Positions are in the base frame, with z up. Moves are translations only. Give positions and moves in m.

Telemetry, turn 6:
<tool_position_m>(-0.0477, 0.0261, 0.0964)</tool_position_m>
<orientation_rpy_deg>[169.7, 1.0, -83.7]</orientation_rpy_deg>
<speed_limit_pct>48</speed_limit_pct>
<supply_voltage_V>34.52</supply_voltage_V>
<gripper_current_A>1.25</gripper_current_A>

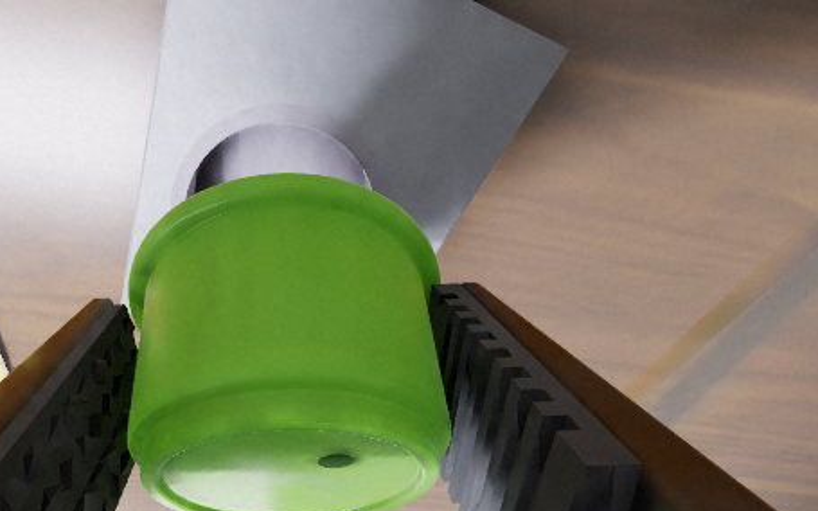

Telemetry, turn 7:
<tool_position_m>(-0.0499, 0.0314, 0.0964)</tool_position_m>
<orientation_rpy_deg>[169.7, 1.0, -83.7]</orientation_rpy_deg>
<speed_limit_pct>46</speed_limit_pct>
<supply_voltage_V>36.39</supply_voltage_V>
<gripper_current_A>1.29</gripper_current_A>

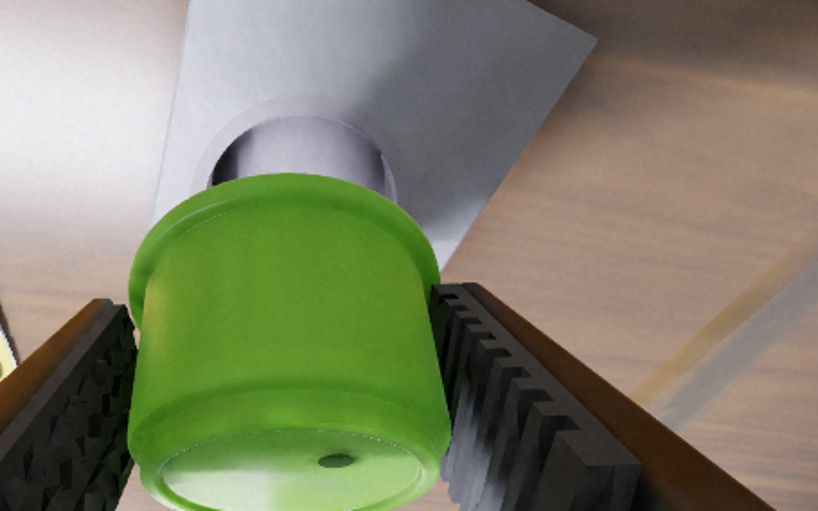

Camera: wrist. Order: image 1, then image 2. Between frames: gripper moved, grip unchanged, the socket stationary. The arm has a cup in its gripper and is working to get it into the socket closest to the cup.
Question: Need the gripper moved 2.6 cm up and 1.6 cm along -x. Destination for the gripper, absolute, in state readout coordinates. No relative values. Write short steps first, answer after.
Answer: Now at (-0.0499, 0.0314, 0.0964)
Move by (-0.0160, 0.0000, 0.0260)
x: -0.0499 - 0.0160 = -0.0659
y: 0.0314 + 0.0000 = 0.0314
z: 0.0964 + 0.0260 = 0.1224
Answer: (-0.0659, 0.0314, 0.1224)
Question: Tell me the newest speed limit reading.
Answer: 46%
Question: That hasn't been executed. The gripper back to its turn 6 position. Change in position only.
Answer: (0.0022, -0.0053, 0.0000)
